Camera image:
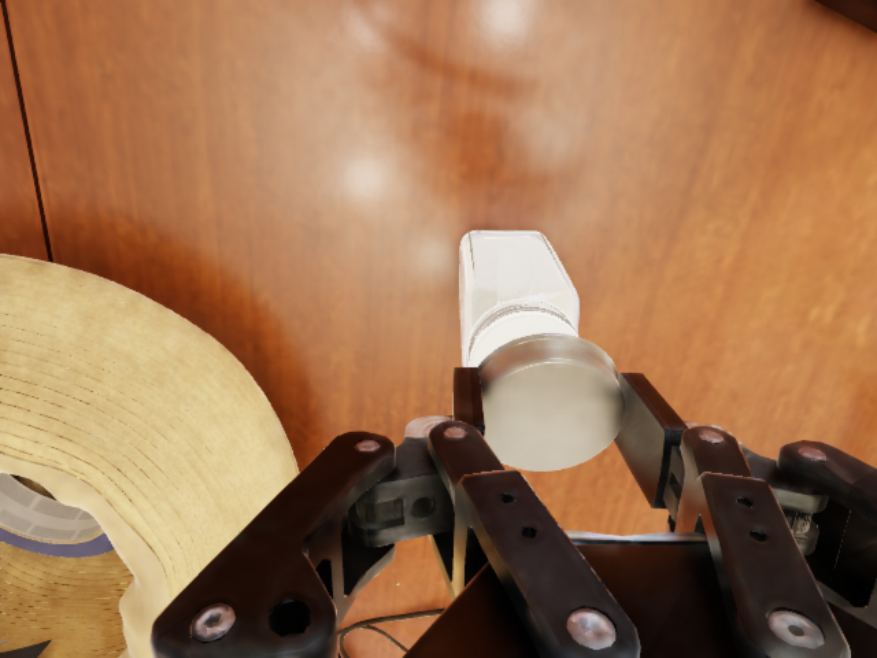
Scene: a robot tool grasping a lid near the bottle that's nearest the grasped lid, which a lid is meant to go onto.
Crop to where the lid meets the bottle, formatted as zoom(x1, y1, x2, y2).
zoom(400, 260, 680, 540)
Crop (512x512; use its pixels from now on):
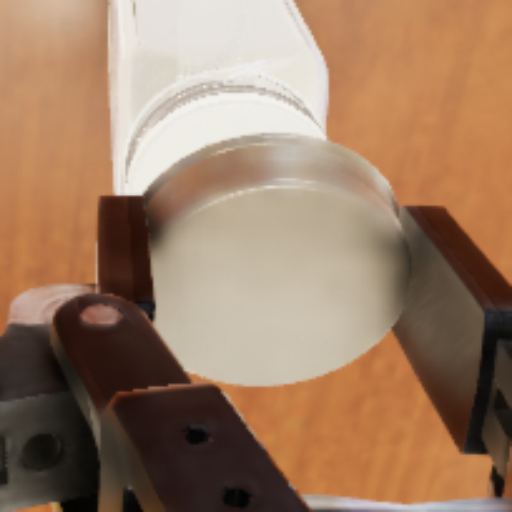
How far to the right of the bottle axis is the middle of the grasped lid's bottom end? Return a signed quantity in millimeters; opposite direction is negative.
2
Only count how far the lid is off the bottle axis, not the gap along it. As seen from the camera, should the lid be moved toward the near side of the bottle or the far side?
far
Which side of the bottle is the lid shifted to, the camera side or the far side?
The camera side, 4 mm.
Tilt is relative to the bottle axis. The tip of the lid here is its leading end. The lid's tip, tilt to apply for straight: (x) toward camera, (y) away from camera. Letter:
y
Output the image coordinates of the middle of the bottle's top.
(234, 201)
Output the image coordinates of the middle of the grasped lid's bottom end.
(260, 242)
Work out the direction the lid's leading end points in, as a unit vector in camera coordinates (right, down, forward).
[0.00, -0.56, 0.83]
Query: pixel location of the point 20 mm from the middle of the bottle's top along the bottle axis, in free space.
(250, 258)
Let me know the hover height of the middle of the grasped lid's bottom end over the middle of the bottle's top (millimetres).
23
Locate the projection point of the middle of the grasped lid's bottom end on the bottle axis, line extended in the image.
(252, 267)
